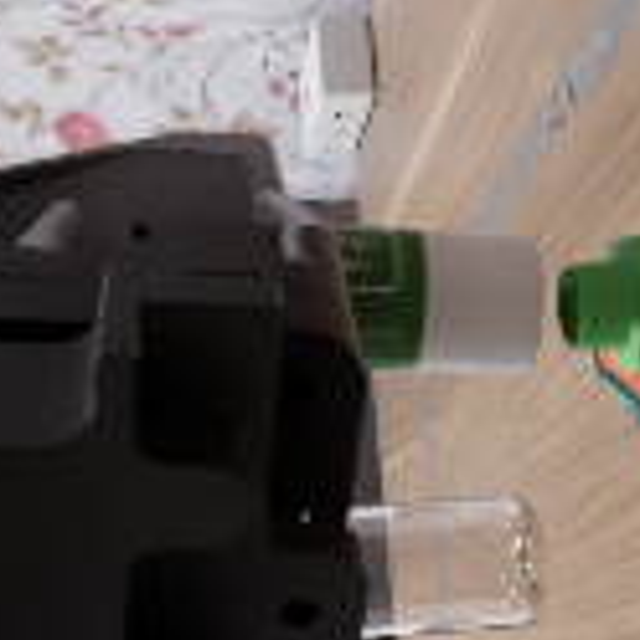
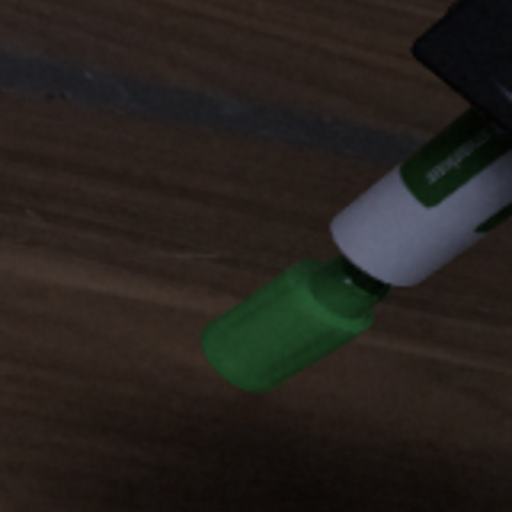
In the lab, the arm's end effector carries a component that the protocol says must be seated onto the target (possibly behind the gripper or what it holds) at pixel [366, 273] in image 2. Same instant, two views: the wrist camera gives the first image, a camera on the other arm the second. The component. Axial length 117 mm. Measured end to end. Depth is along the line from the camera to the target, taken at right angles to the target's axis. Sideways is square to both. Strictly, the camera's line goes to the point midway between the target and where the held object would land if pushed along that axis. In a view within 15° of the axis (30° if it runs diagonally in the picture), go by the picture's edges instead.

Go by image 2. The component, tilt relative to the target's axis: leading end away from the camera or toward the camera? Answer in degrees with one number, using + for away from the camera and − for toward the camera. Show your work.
Leading end at (373, 251)
20 mm back along its center line: (482, 168)
If it were straight, that would be at (486, 176)
The difference has a component of 4.2 px away from the camera
At about 3.35 px/mm, that's 4.2 / 3.35 = 1.3 mm
Its tail end leans asin(1.3 / 20) = 4° that way, so its leading end points toward the camera
Final answer: -4

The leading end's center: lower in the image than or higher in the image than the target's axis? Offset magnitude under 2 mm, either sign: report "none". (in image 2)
higher

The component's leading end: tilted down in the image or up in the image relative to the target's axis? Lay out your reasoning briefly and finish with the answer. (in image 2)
Leading end at (373, 251)
20 mm back along its center line: (482, 168)
If it were straight, that would be at (486, 176)
The difference has a component of 9.2 px up in the image
At about 6.59 px/mm, that's 9.2 / 6.59 = 1.4 mm
Its tail end leans asin(1.4 / 20) = 4° that way, so its leading end points down in the image
Final answer: down

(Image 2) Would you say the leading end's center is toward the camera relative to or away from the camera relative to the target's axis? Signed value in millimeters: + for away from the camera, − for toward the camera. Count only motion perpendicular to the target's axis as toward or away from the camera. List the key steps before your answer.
Image 2: leading end at (373, 251), target at (366, 273)
Image 1: leading end at (527, 305), target at (568, 307)
Let g be the gap along the axis, d the offset away from image 2's camera, and s the offset downward in image 2
s ≈ -2.4 mm
In image 2 it looks 3.1 mm out along the axis: 0.88 g + 0.48 d = 3.1
In image 1 it looks -0.5 mm across the axis (down is positive): -0.77 d + 0.64 s = -0.5
Solving: g = 4.3 mm, d = -1.3 mm
Final answer: -1.3
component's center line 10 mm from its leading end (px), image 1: (446, 301)
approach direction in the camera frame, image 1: [0.99, -0.04, 0.15]
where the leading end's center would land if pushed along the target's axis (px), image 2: (351, 266)
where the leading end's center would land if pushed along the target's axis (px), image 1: (561, 303)
